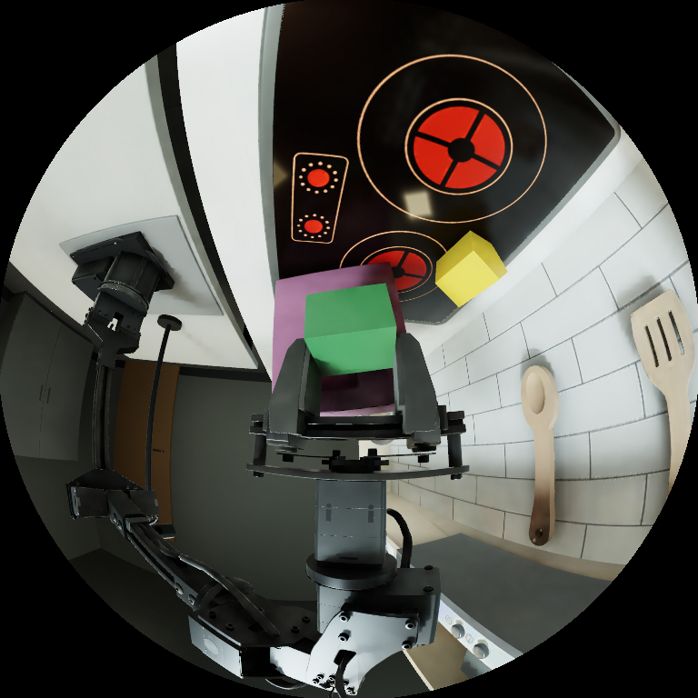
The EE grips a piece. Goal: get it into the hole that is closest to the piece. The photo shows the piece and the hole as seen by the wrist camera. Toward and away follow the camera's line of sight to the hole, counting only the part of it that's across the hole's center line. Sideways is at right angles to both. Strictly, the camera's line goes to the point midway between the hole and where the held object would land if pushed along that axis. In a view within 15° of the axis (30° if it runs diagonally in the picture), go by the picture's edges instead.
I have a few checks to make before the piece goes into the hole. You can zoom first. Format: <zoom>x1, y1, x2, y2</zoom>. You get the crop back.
<zoom>250, 250, 470, 470</zoom>
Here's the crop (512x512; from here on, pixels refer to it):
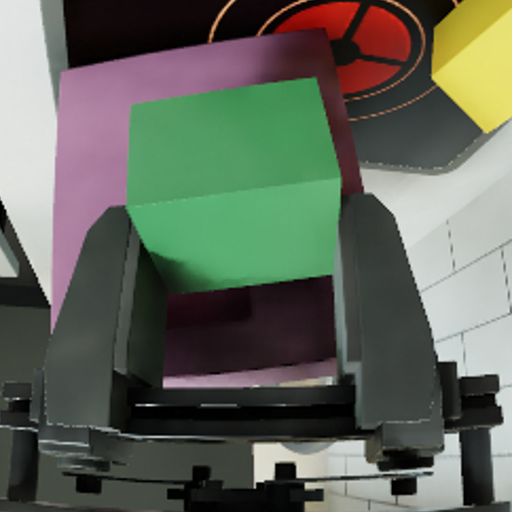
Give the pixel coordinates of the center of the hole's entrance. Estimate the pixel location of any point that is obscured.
[167, 273]
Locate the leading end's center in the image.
[247, 237]
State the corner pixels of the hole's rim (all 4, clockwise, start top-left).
[92, 232], [240, 211], [252, 319], [94, 336]
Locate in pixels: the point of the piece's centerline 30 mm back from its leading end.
[231, 158]
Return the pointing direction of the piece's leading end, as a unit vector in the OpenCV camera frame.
[0.13, 0.52, 0.84]
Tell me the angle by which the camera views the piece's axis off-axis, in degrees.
31.4°
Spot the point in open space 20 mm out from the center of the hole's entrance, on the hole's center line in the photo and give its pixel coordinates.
[149, 249]
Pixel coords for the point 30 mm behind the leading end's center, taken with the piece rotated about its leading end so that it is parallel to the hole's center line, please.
[232, 182]
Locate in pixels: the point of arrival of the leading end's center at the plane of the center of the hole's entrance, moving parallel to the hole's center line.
[252, 257]
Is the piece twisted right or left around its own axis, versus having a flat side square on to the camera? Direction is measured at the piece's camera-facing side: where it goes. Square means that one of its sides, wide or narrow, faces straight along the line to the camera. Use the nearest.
Left
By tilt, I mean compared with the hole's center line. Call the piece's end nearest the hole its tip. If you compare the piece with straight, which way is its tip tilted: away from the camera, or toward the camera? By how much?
Toward the camera, 9.5 degrees
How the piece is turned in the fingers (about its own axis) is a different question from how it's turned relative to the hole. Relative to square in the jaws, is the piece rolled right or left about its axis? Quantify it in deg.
Right, 5.9°
